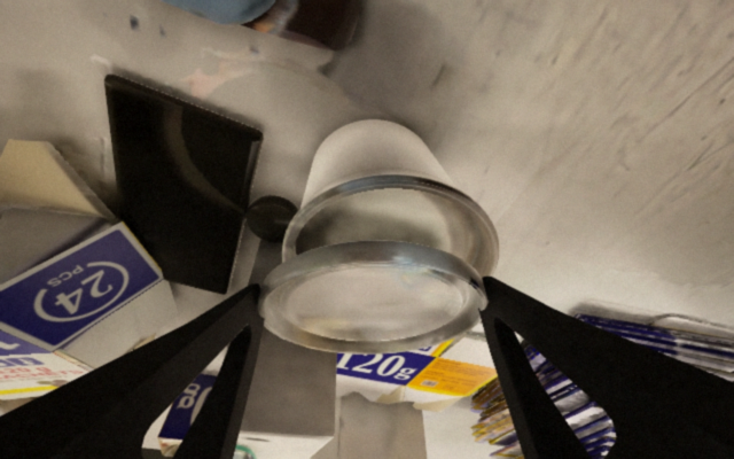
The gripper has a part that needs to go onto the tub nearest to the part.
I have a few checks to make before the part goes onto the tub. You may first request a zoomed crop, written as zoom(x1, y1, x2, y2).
zoom(260, 49, 670, 459)
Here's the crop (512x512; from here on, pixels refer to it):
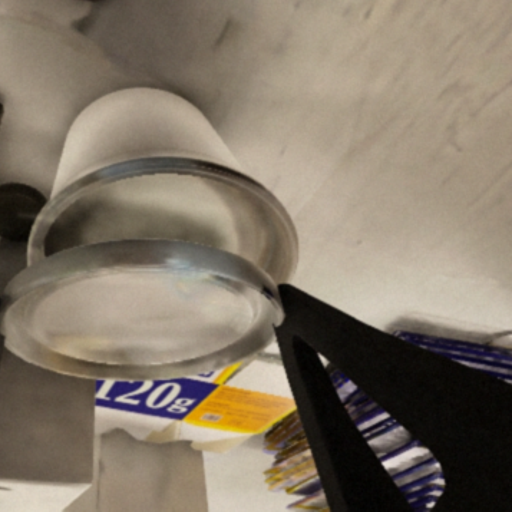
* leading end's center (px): (139, 315)
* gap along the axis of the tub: 15.6 mm
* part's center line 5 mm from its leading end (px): (140, 330)
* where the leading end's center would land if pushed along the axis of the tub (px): (139, 278)
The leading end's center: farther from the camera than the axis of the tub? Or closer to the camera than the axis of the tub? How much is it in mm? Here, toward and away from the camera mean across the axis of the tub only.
farther, 1.0 mm
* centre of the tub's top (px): (161, 275)
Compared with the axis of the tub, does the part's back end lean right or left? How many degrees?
right, 1 deg
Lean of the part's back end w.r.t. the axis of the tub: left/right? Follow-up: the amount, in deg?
right, 1 deg
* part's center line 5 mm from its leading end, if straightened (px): (139, 329)
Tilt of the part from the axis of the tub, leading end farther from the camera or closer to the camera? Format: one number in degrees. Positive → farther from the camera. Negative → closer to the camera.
-10
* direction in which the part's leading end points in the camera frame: [-0.02, -0.79, 0.62]
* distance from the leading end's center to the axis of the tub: 7.5 mm
